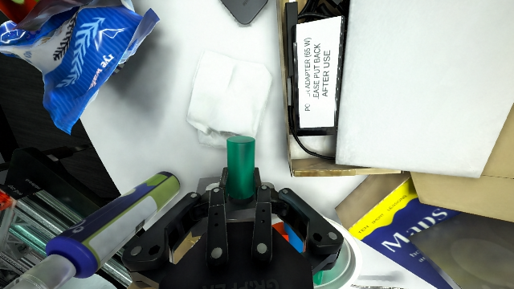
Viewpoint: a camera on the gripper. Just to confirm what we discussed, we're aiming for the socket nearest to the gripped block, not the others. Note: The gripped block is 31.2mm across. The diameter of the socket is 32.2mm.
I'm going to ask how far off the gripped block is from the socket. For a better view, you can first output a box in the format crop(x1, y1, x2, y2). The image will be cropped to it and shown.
crop(180, 100, 300, 220)
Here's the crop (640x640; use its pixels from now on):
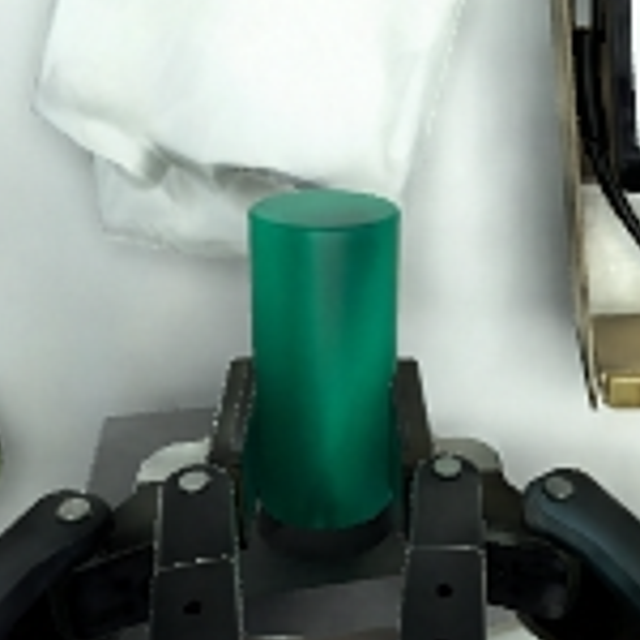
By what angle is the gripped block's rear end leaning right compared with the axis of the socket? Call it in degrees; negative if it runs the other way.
0
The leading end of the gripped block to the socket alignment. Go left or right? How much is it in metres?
Left, 0.0001 m
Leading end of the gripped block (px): [326, 488]
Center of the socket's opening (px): [326, 515]
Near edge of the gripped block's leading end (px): [326, 532]
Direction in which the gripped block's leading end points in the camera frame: [-0.02, 0.96, 0.29]
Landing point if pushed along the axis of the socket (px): [326, 514]
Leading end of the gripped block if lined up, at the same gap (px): [325, 488]
